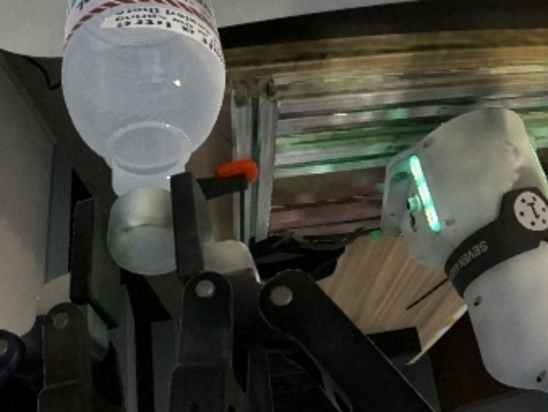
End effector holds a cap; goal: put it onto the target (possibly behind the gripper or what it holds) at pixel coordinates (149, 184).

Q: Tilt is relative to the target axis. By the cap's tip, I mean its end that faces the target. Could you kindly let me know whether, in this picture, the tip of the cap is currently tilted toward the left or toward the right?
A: The tip is tilted toward the right.

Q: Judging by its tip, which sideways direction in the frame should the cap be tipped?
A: Left

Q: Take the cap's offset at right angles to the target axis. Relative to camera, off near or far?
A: Far

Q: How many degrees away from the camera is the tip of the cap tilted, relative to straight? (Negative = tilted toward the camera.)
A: 13°

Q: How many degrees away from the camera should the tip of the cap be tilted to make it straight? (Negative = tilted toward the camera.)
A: -13°

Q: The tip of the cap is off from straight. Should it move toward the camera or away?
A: toward
